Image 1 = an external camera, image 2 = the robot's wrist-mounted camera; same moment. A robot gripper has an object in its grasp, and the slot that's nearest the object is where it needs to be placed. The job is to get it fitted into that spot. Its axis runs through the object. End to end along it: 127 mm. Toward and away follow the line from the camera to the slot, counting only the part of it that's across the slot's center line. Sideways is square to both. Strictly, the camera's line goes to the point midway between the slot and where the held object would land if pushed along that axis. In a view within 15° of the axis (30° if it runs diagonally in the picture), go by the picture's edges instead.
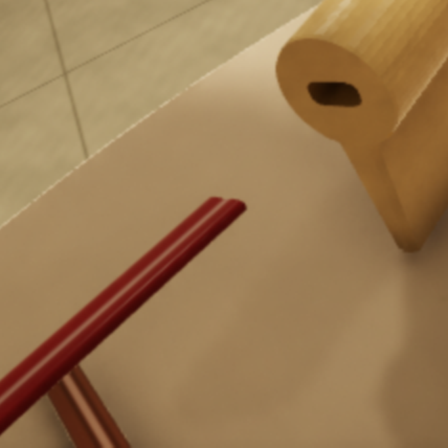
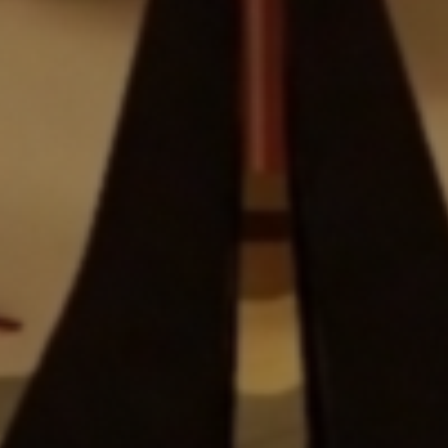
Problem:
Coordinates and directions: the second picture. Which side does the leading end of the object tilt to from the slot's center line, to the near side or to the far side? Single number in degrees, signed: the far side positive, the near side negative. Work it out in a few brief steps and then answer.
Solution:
If it were straight, the object would be seen about 22° from end-on
It's seen about 13° from end-on
Its rear end leans 22 - 13 = 9° to the near side, so its leading end points to the far side
Answer: 9
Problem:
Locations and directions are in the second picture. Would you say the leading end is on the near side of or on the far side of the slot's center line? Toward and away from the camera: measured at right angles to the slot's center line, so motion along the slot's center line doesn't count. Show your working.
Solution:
The second picture: leading end at (261, 164), slot at (260, 225)
The first picture: leading end at (227, 204), slot at (334, 94)
Let g be the gap along the axis, d the offset away from the second picture's camera, and s the offset to the right in the second picture
s ≈ 0.2 mm
In the second picture it looks 6.4 mm out along the axis: 0.35 g + 0.94 d = 6.4
In the first picture it looks 17.9 mm out along the axis: 0.79 g + 0.36 d + 0.5 s = 17.9
Solving: g = 23.4 mm, d = -1.9 mm
Answer: near side
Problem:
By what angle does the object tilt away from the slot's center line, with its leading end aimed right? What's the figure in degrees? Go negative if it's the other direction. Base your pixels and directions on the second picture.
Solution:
0
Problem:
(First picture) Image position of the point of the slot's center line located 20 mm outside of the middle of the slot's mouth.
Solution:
(251, 196)
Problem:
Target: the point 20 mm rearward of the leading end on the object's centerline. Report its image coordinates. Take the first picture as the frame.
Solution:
(110, 308)
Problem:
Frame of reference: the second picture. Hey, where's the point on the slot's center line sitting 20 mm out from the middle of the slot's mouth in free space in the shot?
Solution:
(259, 160)
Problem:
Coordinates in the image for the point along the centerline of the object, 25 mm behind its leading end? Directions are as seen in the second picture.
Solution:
(260, 102)
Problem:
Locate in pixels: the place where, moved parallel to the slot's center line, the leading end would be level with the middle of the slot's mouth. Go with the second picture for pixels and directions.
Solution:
(262, 241)
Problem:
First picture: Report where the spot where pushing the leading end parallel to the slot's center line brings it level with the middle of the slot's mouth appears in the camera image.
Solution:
(326, 82)
